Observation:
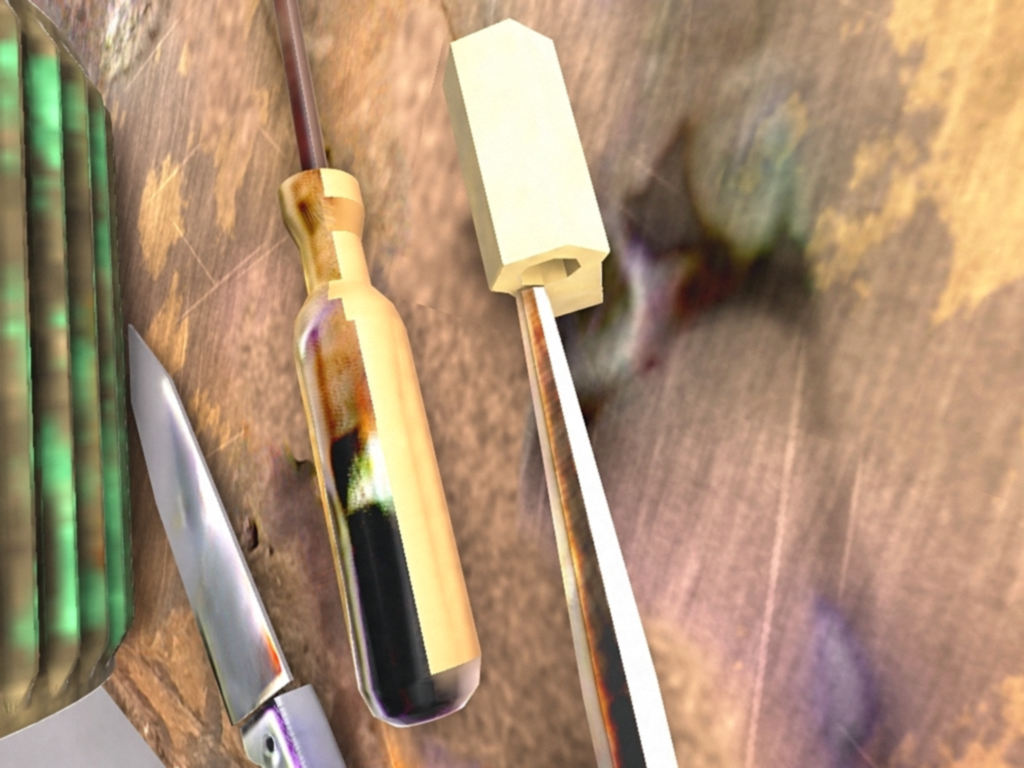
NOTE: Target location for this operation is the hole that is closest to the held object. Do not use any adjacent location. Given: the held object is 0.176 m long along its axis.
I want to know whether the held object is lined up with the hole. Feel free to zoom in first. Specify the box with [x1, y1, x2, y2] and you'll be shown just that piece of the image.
[390, 190, 650, 450]
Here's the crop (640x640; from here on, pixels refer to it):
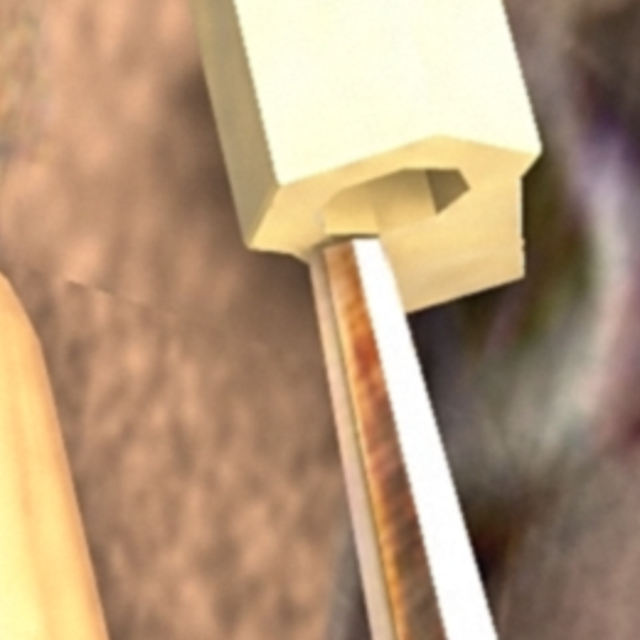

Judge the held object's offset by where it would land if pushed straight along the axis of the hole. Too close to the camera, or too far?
Too far.

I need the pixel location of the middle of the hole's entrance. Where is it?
(391, 202)

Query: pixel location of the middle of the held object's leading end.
(347, 253)

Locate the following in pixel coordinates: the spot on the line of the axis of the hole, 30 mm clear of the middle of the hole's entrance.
(492, 604)

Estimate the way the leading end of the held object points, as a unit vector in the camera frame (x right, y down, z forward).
[-0.21, -0.96, 0.19]

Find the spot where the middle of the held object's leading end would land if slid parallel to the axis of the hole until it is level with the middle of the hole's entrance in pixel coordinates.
(344, 241)

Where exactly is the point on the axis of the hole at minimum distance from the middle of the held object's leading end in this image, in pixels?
(394, 215)

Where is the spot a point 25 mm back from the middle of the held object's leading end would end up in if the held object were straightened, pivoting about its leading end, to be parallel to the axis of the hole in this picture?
(425, 573)
